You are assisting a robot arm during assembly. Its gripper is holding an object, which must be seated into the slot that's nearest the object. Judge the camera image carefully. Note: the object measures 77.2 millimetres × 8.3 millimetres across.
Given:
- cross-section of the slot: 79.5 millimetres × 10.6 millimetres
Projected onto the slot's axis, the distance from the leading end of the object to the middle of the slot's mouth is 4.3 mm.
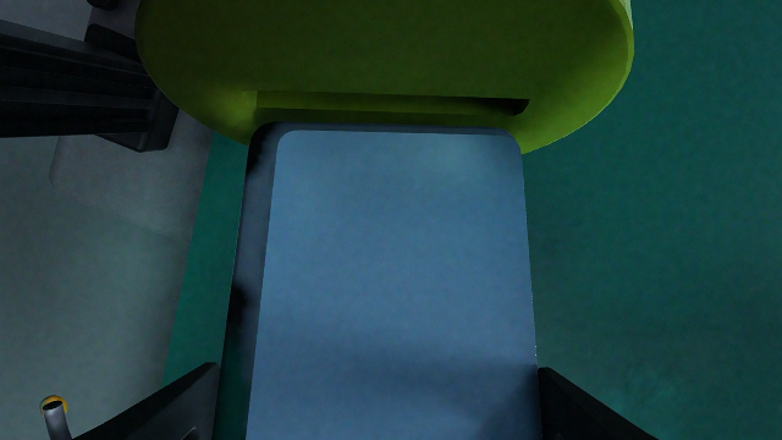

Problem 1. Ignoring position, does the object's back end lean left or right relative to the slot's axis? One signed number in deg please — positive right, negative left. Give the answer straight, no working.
0
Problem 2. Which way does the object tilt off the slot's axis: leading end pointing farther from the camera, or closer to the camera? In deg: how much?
Farther, 5°
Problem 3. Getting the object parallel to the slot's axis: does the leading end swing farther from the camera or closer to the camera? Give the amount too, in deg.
Closer, 5°
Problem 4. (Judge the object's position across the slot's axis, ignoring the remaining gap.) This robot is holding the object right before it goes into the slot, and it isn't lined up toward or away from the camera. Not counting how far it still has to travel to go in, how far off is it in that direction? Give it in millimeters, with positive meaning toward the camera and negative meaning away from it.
-6.6 mm
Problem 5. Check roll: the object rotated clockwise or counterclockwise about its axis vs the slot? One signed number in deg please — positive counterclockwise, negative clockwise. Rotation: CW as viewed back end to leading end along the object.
0
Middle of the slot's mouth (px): [385, 103]
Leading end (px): [385, 127]
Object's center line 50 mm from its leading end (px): [380, 298]
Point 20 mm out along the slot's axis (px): [382, 170]
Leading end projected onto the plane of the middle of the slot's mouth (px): [385, 113]
